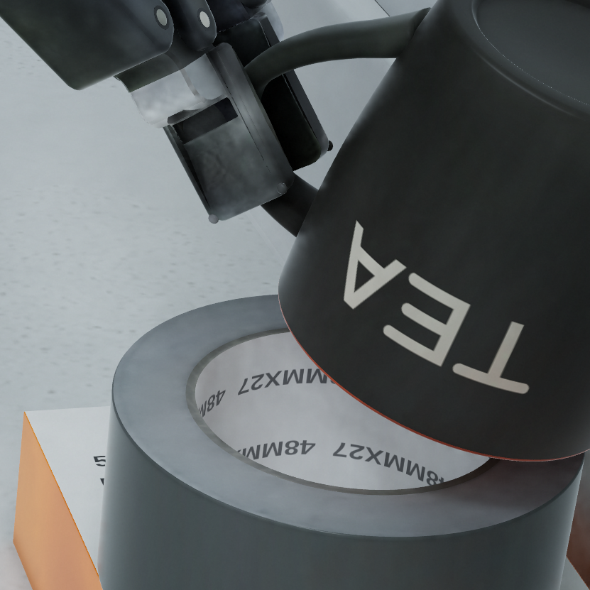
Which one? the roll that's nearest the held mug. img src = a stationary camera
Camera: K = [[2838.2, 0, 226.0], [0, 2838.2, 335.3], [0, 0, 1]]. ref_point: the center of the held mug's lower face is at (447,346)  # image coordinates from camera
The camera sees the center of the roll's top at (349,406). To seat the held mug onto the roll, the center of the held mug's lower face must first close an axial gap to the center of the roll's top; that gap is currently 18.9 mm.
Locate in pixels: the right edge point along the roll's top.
(588,442)
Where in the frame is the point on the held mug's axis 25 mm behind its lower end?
(486,263)
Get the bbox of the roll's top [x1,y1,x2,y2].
[112, 293, 587, 537]
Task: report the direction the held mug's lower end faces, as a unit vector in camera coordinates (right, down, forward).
[-0.34, 0.79, 0.52]
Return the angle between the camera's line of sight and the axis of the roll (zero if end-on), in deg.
61
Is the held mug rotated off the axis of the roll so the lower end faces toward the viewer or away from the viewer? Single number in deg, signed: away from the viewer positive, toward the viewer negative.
3
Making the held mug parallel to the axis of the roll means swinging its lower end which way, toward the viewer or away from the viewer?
toward
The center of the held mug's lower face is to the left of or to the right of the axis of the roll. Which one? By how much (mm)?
21.2 mm right
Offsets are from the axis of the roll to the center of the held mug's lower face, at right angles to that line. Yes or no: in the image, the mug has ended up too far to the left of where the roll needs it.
No
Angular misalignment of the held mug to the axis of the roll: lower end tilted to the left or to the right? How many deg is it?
14° left
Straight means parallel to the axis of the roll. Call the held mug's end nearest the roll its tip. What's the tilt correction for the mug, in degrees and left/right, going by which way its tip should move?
14° right
